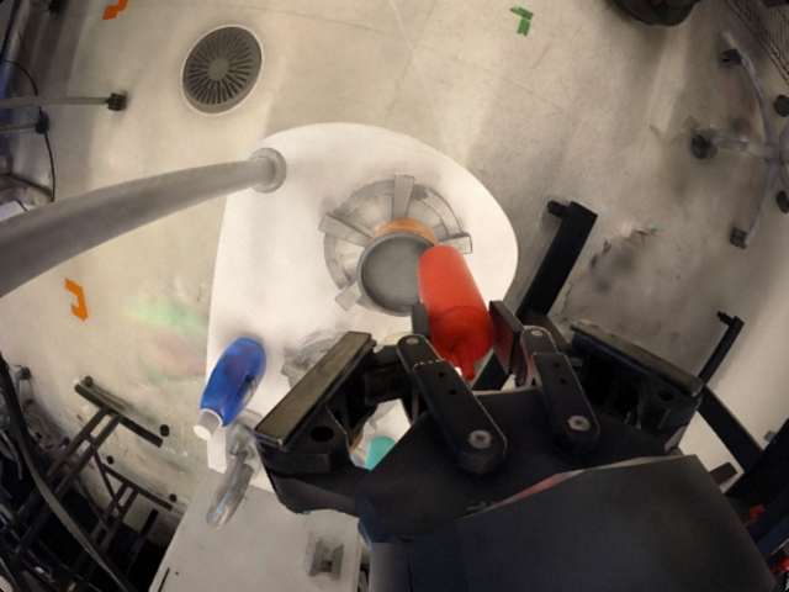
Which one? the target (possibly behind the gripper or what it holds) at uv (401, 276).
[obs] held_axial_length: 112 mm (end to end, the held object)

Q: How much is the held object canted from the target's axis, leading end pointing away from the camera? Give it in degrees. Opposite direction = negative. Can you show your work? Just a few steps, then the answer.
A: If it were straight, the held object would be seen about 20° from end-on
It's seen about 25° from end-on
Its rear end leans 25 - 20 = 5° away from the camera, so its leading end points toward the camera
So: -5
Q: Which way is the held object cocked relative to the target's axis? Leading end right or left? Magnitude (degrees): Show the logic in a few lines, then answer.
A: Leading end at x=441, y=267
50 mm back along its center line: x=451, y=302
If it were straight, that would be at x=450, y=296
The difference has a component of 0.5 px right
At about 1.77 px/mm, that's 0.5 / 1.77 = 0.3 mm
Its rear end leans asin(0.3 / 50) = 0° that way
So: 0°
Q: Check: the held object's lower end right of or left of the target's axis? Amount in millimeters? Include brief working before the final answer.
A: Leading end at x=441, y=267, target at x=401, y=276
Gap along the axis ≈ 6.1 mm
Pushed straight in, it lands at x=441, y=264
Its miss has a component of 40.5 px right
Scale that way ≈ 1.39 px/mm
Offset = 40.5 / 1.39 = 29.1 mm
So: 29.1 mm right
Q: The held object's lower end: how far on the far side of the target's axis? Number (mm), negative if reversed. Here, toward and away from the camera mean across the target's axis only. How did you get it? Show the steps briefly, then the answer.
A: Leading end at x=441, y=267, target at x=401, y=276
Gap along the axis ≈ 6.1 mm
Pushed straight in, it lands at x=441, y=264
Its miss has a component of 7.0 px toward the camera
Scale that way ≈ 1.32 px/mm
Offset = 7.0 / 1.32 = 5.3 mm
So: -5.3
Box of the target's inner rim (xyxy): [361, 236, 441, 312]
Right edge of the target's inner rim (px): x=442, y=271
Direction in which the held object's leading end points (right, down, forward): [0.02, -0.48, 0.88]
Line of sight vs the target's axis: 20°
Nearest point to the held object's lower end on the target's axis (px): x=401, y=279
